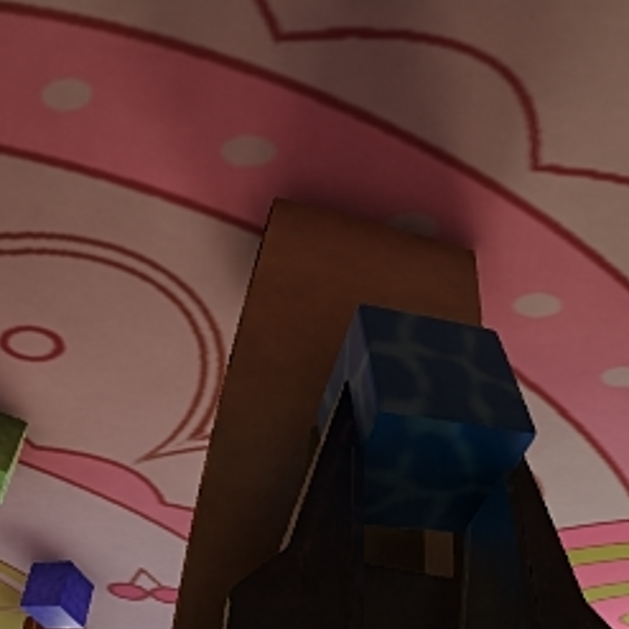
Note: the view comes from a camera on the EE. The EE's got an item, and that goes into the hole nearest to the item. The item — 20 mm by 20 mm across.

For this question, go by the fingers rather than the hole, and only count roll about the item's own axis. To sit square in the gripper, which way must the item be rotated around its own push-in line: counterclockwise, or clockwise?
It must be rotated clockwise, by 7.9 degrees.
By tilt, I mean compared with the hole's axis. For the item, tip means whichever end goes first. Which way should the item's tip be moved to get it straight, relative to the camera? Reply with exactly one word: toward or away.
away
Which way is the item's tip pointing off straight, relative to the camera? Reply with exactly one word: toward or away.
toward
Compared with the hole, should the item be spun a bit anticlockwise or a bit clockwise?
clockwise
